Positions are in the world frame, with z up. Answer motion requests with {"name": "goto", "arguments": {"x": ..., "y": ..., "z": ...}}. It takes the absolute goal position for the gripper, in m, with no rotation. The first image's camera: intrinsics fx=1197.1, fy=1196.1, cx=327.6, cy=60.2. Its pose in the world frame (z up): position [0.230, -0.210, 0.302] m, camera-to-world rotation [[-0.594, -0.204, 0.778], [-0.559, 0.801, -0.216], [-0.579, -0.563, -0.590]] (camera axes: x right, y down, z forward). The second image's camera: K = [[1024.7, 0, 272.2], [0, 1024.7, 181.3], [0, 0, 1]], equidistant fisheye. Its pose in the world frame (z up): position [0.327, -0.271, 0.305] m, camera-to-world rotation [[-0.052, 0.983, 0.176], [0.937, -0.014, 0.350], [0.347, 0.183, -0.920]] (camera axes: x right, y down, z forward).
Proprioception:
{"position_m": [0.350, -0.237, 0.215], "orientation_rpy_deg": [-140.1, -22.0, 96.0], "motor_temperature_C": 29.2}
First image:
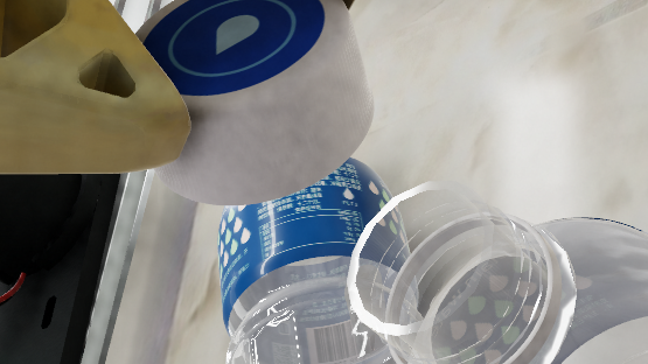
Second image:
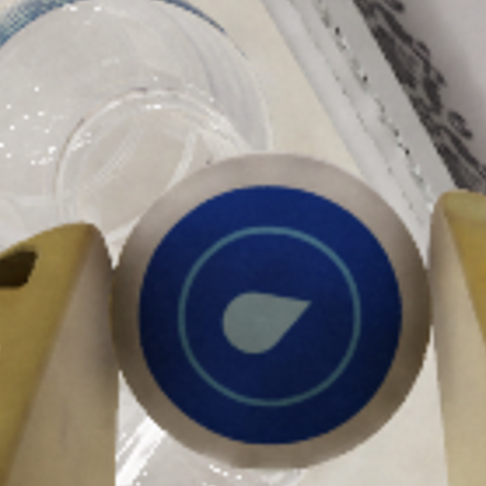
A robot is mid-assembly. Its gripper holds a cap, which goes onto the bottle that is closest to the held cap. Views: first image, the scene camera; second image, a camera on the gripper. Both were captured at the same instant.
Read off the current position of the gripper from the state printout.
[0.350, -0.237, 0.215]
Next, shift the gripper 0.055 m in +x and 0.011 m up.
{"name": "goto", "arguments": {"x": 0.405, "y": -0.237, "z": 0.226}}
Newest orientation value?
[-140.1, -22.0, 96.0]
